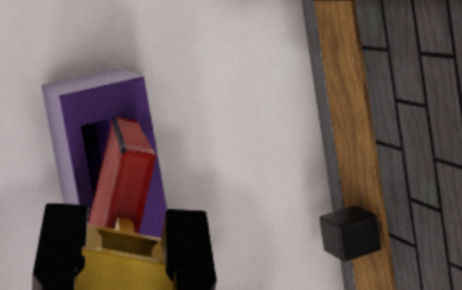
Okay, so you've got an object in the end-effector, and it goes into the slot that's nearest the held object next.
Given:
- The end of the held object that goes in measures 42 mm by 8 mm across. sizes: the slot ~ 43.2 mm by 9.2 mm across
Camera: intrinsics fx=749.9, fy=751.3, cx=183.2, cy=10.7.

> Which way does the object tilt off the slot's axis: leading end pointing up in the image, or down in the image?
down
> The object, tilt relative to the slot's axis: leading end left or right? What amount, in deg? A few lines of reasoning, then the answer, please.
Leading end at (109, 183)
50 mm back along its center line: (115, 224)
If it were straight, that would be at (161, 229)
The difference has a component of 44.4 px left
At about 3.87 px/mm, that's 44.4 / 3.87 = 11.5 mm
Its rear end leans asin(11.5 / 50) = 13° that way, so its leading end points right
Final answer: 13° right
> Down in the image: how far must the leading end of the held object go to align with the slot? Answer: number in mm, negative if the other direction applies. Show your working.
Leading end at (109, 183), slot at (106, 188)
Gap along the axis ≈ 3.4 mm
Pushed straight in, it lands at (107, 181)
Its miss has a component of 7.1 px up in the image
Scale that way ≈ 3.15 px/mm
Offset = 7.1 / 3.15 = 2.3 mm
Final answer: 2.3
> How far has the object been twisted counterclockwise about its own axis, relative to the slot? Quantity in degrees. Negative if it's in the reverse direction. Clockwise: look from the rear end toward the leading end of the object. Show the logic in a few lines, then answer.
Across its leading end, its midline runs from (97, 181) to (122, 186)
Matched to the slot, that would run from (97, 186) to (122, 181)
So it's rolled about 24° clockwise
Final answer: -24
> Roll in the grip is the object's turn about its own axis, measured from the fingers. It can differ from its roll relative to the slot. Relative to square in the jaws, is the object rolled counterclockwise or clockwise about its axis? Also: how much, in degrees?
8° clockwise
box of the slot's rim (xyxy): [80, 118, 132, 258]
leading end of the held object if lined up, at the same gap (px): (109, 191)
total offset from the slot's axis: 2.3 mm
